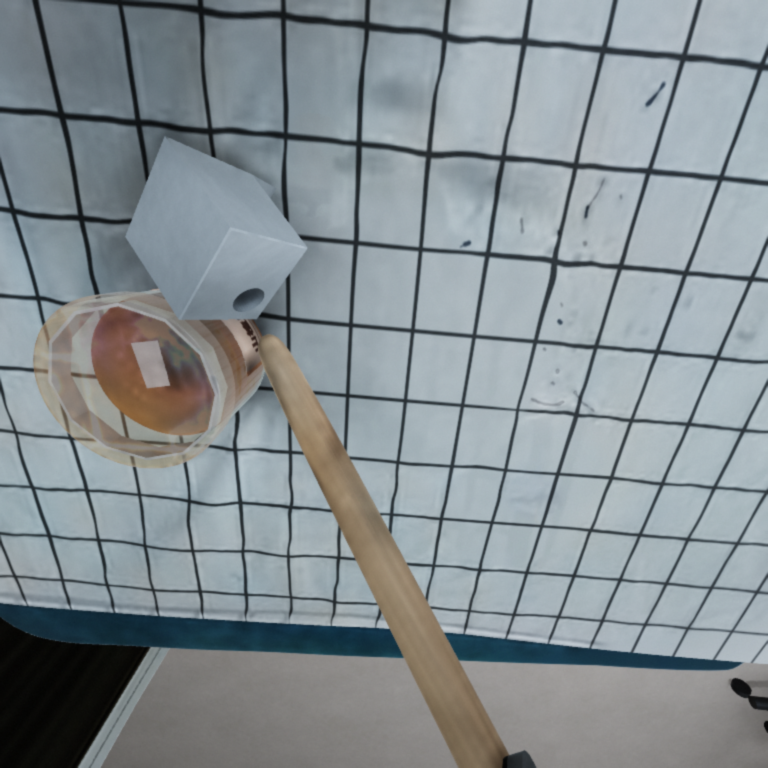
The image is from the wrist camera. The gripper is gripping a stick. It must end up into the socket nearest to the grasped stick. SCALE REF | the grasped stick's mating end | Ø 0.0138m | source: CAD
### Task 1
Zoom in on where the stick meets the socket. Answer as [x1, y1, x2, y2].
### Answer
[170, 230, 400, 460]
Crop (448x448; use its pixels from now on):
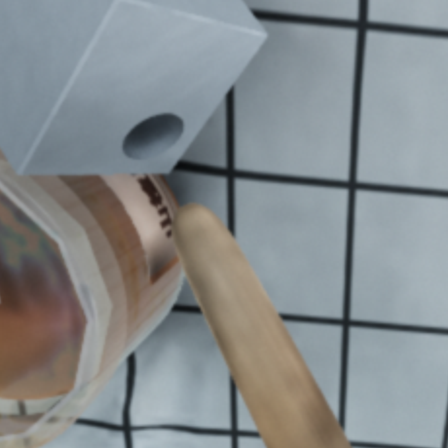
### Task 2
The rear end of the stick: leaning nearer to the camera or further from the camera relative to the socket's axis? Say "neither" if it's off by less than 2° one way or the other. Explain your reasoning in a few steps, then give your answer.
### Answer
If it were straight, the stick would be seen about 64° from end-on
It's seen about 61° from end-on
Its rear end leans 64 - 61 = 3° nearer to the camera, so its leading end points further from the camera
=> Nearer
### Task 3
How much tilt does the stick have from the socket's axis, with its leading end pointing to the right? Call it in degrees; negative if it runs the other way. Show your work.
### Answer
Leading end at (187, 211)
30 mm back along its center line: (246, 326)
If it were straight, that would be at (262, 319)
The difference has a component of 16.3 px to the left
At about 4.84 px/mm, that's 16.3 / 4.84 = 3.4 mm
Its rear end leans asin(3.4 / 30) = 7° that way, so its leading end points to the right
=> 7
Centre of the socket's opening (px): (153, 137)
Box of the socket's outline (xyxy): [122, 113, 183, 159]
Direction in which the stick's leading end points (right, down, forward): [-0.50, -0.83, 0.25]
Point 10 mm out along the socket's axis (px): (177, 171)
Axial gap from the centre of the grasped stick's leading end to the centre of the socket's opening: 18.7 mm
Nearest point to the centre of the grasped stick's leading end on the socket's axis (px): (198, 201)
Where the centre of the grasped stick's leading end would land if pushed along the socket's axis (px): (143, 147)
